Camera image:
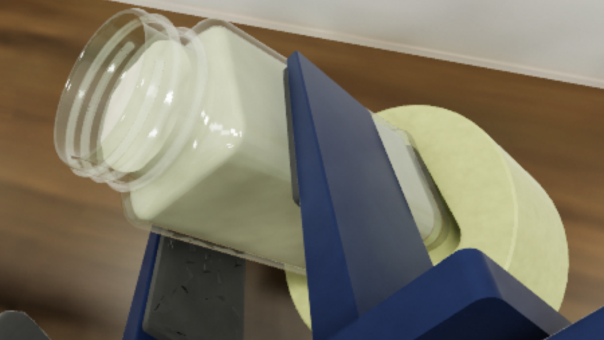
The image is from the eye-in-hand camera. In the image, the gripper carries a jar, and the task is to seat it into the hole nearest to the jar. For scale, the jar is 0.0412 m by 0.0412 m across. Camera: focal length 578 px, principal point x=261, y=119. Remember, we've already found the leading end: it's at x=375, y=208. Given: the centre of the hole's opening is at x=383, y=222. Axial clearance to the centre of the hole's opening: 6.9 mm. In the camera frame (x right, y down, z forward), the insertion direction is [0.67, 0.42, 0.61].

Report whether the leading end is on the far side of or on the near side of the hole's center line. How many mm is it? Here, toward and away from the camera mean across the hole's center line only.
Near side, 0.1 mm

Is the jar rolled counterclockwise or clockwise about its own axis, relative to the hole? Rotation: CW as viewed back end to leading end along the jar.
Clockwise

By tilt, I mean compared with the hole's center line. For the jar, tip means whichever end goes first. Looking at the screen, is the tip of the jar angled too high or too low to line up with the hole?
Too high

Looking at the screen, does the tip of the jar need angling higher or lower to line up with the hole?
Lower

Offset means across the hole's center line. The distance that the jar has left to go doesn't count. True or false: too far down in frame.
False

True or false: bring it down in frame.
True

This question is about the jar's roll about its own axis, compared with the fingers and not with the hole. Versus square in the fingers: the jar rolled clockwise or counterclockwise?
Clockwise
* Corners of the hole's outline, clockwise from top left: x=316, y=206, x=410, y=137, x=468, y=243, x=353, y=313
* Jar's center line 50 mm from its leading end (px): x=264, y=158
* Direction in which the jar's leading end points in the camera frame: [0.70, 0.35, 0.62]
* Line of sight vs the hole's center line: 37 degrees
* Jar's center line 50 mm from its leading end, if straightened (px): x=270, y=145
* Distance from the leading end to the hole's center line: 2.5 mm
